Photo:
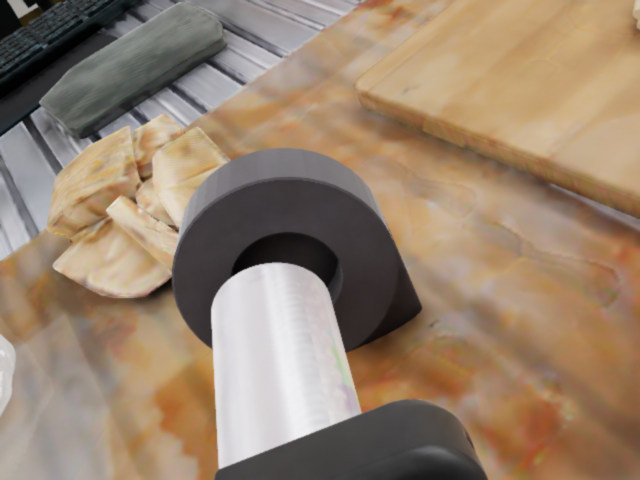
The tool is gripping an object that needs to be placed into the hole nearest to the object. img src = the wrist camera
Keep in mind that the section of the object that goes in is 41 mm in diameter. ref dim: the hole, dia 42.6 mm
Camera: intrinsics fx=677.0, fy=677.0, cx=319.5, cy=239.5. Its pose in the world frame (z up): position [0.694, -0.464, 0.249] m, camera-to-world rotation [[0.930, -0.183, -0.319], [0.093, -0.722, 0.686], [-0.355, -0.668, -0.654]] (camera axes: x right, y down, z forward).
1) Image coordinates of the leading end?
(271, 308)
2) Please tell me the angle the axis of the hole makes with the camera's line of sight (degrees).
32 degrees
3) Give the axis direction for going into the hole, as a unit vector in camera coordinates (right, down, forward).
[-0.09, -0.48, 0.87]
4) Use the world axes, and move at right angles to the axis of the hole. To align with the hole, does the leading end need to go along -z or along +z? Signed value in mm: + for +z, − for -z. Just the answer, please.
-7
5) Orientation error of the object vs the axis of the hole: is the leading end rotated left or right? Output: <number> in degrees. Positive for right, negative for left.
-4
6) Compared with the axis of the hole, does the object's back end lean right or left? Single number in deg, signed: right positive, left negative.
4
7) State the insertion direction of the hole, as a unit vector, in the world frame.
[-0.28, 0.94, -0.22]
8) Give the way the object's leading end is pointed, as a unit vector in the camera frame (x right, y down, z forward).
[-0.16, -0.59, 0.79]
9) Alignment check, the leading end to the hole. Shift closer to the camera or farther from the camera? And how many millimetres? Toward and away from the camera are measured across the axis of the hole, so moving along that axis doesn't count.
Farther, 5 mm
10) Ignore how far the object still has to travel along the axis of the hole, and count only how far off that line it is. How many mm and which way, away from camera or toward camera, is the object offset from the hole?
5 mm toward the camera.
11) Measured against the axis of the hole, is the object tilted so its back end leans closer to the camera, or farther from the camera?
Farther
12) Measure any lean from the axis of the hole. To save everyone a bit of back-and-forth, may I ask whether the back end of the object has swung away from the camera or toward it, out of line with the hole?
Away
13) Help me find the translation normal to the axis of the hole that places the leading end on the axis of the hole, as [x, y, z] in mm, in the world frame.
[4.2, -0.4, -7.0]
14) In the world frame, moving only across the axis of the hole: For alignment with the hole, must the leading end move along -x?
No
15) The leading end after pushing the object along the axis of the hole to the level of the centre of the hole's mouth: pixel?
(269, 271)
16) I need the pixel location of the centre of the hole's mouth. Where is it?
(286, 281)
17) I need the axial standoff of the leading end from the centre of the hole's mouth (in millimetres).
24 mm
